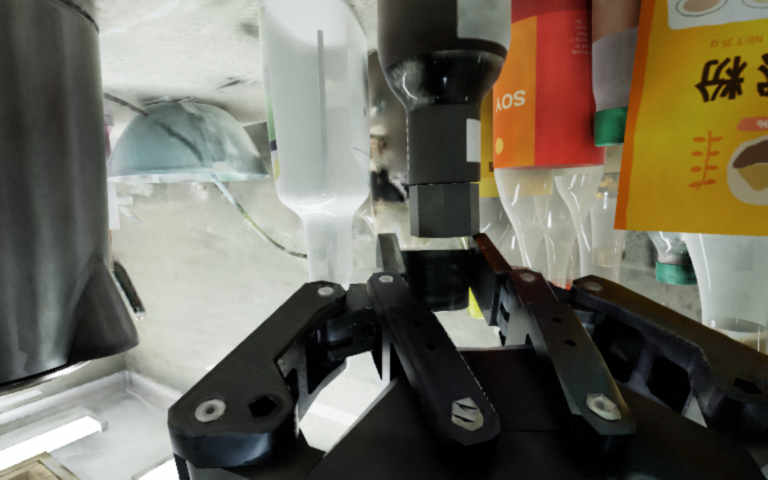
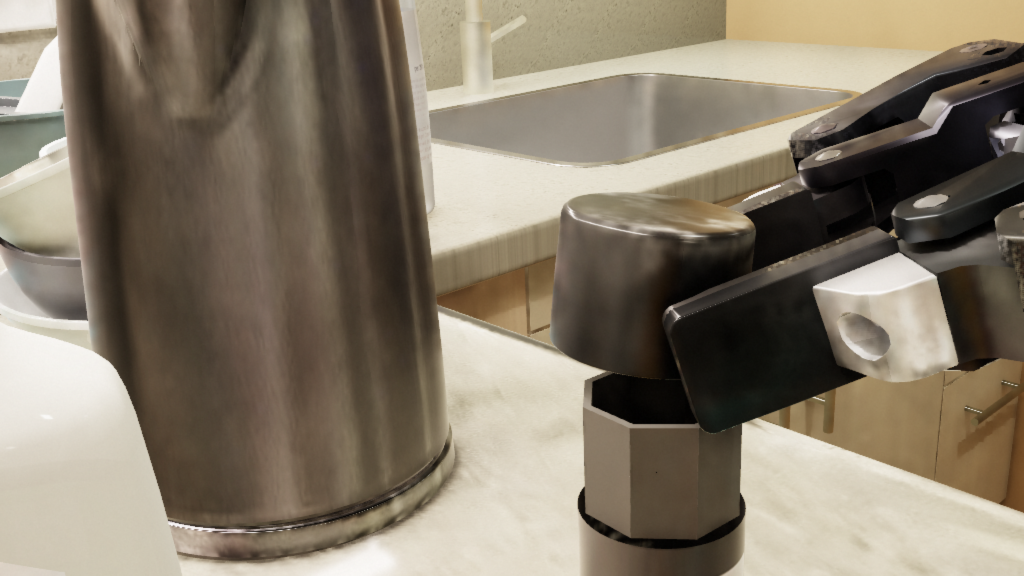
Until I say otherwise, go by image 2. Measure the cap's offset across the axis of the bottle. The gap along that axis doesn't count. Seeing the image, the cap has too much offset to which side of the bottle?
The left
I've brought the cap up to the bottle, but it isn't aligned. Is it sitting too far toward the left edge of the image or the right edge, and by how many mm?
The left edge, 3 mm
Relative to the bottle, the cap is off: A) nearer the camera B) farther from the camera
B
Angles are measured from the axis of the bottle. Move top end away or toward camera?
toward
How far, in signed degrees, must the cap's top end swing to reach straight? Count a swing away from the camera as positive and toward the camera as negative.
-3.2°
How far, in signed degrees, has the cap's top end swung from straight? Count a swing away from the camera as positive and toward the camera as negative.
+3.2°
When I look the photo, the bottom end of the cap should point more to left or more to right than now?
right
